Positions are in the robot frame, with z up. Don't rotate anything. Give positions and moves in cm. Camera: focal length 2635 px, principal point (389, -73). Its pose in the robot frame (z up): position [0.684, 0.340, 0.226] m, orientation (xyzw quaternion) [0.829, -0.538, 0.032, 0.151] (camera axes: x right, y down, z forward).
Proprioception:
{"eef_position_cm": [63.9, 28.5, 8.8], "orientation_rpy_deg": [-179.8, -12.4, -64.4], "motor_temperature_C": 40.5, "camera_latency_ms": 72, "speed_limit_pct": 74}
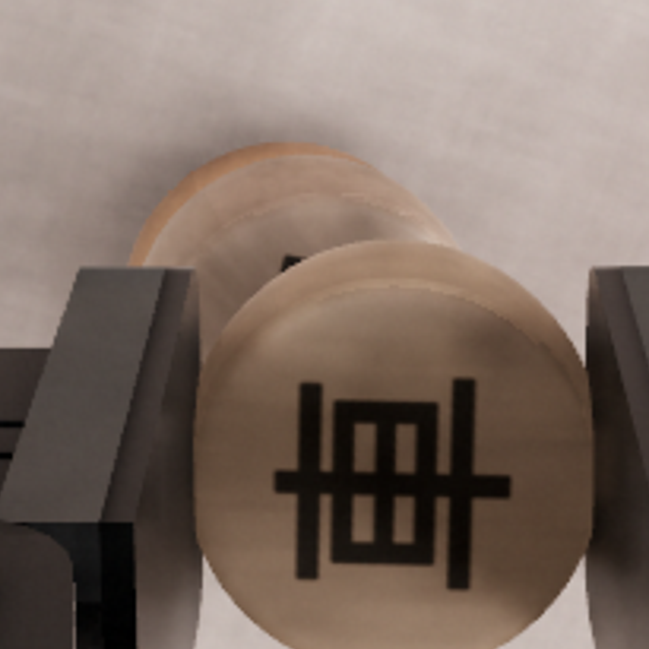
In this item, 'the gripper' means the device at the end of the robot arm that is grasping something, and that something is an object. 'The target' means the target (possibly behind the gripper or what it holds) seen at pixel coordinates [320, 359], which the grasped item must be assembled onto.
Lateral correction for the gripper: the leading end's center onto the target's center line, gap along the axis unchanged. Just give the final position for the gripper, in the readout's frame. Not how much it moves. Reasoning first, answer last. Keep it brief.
Now at [63.9, 28.5, 8.8]
Move by [-0.4, -0.2, 0.0]
x: 63.9 - 0.4 = 63.5
y: 28.5 - 0.2 = 28.3
z: 8.8 + 0.0 = 8.8
Answer: [63.5, 28.3, 8.8]
